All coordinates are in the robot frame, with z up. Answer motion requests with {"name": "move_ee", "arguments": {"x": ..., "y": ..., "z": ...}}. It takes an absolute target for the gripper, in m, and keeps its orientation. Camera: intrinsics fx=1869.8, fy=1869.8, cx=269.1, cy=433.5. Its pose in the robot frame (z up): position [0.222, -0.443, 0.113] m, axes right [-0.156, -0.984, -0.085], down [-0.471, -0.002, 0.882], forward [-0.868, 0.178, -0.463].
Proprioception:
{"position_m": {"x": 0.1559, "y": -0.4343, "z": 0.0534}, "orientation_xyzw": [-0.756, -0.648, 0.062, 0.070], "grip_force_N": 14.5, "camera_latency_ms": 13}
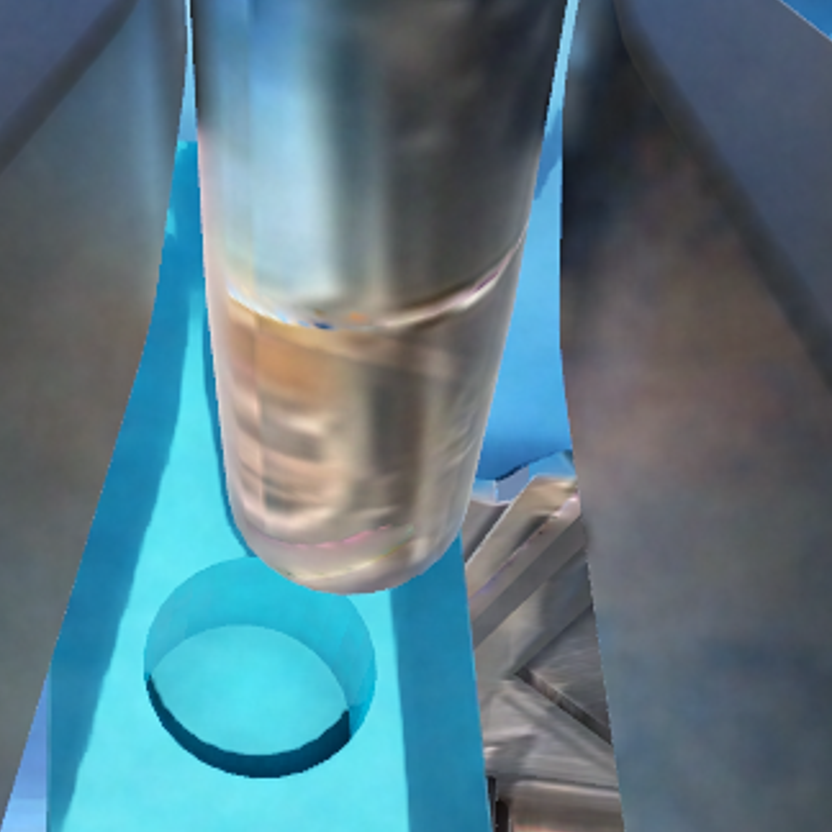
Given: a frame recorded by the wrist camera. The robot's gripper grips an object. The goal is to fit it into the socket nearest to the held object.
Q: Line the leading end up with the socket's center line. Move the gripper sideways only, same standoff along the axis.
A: {"name": "move_ee", "arguments": {"x": 0.1567, "y": -0.4311, "z": 0.0561}}
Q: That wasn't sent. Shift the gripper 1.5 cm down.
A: {"name": "move_ee", "arguments": {"x": 0.1559, "y": -0.4343, "z": 0.0384}}
